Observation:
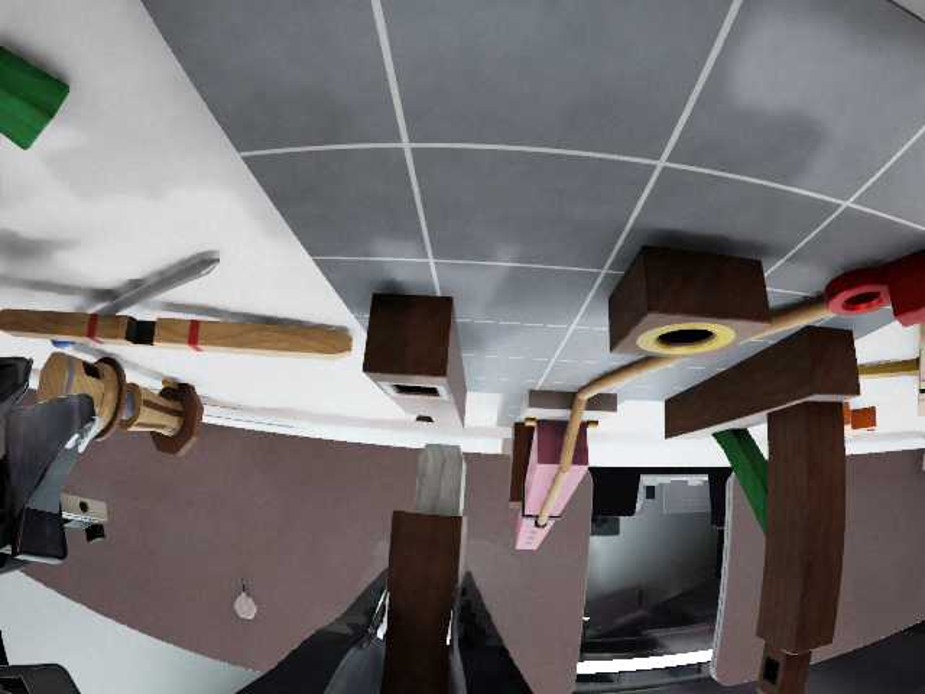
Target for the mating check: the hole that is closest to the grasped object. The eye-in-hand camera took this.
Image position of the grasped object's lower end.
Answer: [444, 447]
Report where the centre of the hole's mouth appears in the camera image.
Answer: [414, 391]
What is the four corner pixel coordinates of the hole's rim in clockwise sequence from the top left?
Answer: [387, 384], [435, 387], [440, 397], [397, 394]
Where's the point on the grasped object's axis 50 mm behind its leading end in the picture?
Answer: [429, 653]
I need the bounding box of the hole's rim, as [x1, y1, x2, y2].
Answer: [387, 384, 440, 397]
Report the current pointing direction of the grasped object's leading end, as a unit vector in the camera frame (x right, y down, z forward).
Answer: [0.07, -0.93, 0.35]
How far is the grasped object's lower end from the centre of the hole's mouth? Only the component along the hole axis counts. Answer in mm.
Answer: 13.1 mm
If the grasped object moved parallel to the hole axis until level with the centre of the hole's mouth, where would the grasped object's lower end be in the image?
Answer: [449, 393]
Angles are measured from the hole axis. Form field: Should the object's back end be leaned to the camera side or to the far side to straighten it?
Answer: The back end should be leaned 4° to the far side.
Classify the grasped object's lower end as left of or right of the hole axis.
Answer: Right
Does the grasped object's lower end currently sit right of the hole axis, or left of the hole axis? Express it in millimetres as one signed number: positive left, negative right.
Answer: -8.3
